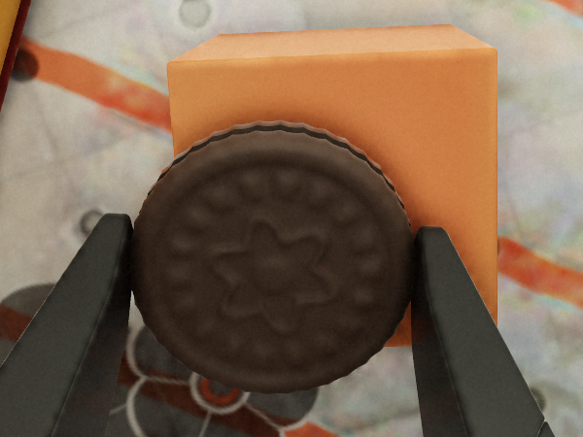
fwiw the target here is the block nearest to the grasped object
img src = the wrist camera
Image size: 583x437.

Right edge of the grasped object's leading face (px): [409, 262]
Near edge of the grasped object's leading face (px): [290, 118]
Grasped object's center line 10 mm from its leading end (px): [272, 276]
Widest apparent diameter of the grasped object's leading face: 273 px
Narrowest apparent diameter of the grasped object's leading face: 246 px
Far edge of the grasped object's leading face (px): [259, 365]
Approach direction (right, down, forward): [0.04, -0.20, 0.98]
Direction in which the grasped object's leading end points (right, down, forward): [-0.02, -0.29, 0.96]
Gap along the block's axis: 7.9 mm
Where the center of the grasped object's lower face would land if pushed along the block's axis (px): [278, 233]
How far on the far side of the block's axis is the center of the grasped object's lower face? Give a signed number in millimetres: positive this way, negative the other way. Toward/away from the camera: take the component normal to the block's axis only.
6.3
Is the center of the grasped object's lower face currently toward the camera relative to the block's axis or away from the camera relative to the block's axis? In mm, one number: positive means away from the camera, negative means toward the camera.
6.3
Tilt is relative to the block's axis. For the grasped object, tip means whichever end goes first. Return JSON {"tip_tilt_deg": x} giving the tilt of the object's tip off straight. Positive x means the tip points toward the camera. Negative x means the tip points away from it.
{"tip_tilt_deg": 5}
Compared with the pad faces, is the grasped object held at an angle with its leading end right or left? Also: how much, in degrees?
0°
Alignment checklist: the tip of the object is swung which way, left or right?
left
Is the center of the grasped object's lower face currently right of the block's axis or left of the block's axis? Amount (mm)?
Left, 10.1 mm
